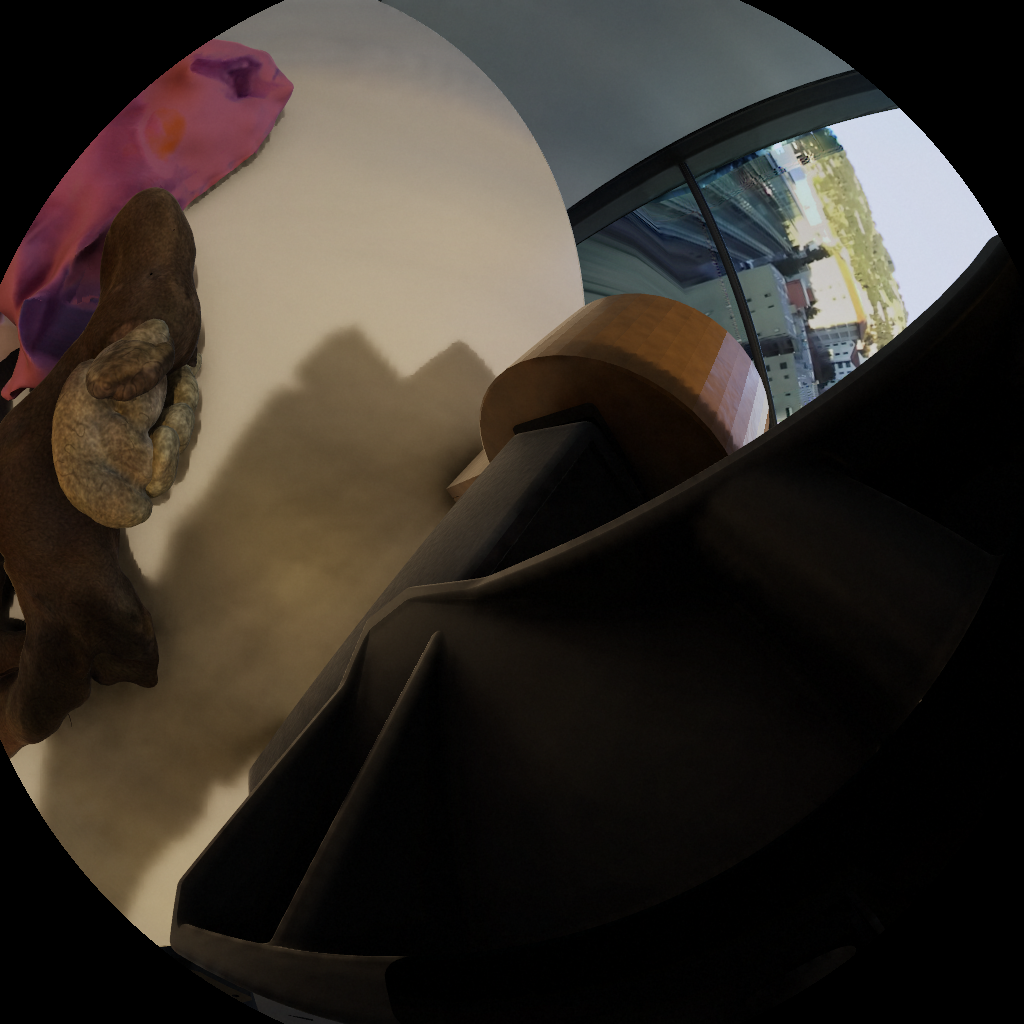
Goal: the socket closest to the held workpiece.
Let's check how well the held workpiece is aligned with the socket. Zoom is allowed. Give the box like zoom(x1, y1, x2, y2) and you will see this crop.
zoom(380, 300, 730, 650)
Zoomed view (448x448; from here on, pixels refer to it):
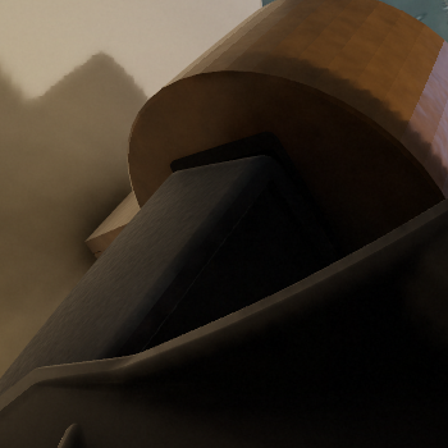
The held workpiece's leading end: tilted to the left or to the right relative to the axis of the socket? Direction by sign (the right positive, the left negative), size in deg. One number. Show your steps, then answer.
Leading end at (282, 239)
20 mm back along its center line: (235, 308)
If it were straight, that would be at (237, 305)
The difference has a component of 0.5 px to the left
At about 4.85 px/mm, that's 0.5 / 4.85 = 0.1 mm
Its tail end leans asin(0.1 / 20) = 0° that way
Answer: 0
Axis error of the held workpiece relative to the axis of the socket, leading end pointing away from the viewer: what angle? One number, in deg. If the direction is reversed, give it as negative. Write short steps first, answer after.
Leading end at (282, 239)
20 mm back along its center line: (235, 308)
If it were straight, that would be at (237, 305)
The difference has a component of 4.4 px away from the viewer
At about 2.2 px/mm, that's 4.4 / 2.2 = 2.0 mm
Its tail end leans asin(2.0 / 20) = 6° that way, so its leading end points toward the viewer
Answer: -6
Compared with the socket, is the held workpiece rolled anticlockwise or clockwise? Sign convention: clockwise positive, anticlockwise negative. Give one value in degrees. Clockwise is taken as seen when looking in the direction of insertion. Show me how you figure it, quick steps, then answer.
Across its leading end, its midline runs from (224, 159) to (326, 304)
Matched to the socket, that would run from (223, 159) to (327, 305)
So it's rolled about 1° clockwise
Answer: 1
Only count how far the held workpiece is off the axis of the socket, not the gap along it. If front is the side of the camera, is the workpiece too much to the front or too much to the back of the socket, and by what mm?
Too much to the front, 12.1 mm.
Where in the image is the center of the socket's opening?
(278, 244)
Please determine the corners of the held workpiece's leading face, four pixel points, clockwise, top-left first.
(183, 167), (275, 149), (374, 310), (284, 299)
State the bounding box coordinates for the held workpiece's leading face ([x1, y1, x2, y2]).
[183, 149, 374, 310]
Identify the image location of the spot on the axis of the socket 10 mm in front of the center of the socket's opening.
(259, 272)
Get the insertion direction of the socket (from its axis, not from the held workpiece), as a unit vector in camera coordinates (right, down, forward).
[0.56, -0.71, 0.43]
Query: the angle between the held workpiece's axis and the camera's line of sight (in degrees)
59 degrees
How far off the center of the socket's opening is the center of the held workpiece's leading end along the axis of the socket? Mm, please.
6.8 mm
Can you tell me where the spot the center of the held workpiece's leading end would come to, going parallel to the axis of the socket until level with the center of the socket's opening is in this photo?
(294, 219)
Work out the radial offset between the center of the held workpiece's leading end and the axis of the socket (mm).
12.1 mm
